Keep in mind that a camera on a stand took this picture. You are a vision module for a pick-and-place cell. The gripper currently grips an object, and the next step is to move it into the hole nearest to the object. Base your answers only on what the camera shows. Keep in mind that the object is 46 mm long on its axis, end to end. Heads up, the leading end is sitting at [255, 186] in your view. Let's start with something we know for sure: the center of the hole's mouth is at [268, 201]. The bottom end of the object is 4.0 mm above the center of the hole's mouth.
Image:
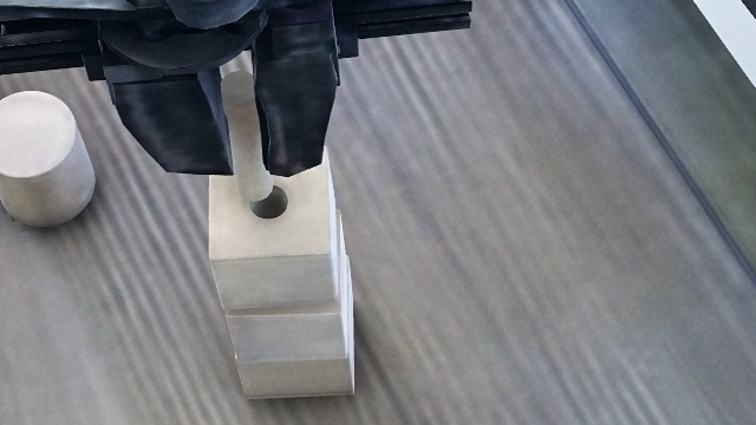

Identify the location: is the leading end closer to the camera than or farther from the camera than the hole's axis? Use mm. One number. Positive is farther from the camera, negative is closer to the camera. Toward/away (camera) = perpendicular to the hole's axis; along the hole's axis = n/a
+3
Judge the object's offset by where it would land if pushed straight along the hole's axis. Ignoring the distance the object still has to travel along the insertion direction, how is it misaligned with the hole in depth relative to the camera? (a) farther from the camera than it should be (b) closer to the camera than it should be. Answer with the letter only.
a
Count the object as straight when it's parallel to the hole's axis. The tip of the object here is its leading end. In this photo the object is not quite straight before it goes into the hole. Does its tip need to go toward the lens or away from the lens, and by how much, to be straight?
Toward the lens, 3°
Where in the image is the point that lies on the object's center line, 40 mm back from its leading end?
[241, 102]
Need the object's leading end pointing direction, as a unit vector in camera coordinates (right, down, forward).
[0.01, 0.44, 0.90]
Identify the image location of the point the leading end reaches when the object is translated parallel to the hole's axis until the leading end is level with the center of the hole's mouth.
[256, 194]
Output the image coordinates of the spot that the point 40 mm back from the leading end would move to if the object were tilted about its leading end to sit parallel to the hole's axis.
[236, 93]
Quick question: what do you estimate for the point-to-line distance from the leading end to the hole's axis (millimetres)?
4 mm
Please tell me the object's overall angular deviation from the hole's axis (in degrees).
4 deg
